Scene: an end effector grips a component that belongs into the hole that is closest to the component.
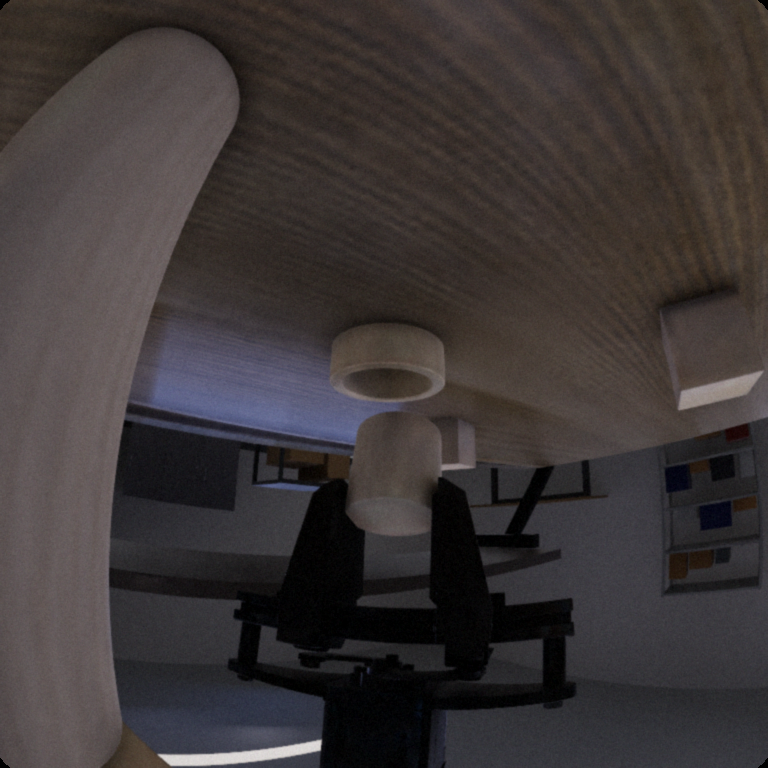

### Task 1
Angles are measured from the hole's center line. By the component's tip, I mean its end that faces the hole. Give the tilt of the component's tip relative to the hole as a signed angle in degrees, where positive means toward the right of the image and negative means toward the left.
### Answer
+3°
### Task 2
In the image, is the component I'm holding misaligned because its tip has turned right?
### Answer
Yes
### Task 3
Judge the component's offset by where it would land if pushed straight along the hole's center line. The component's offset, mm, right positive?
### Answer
4.6 mm
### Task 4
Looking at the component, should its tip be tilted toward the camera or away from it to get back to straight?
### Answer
toward
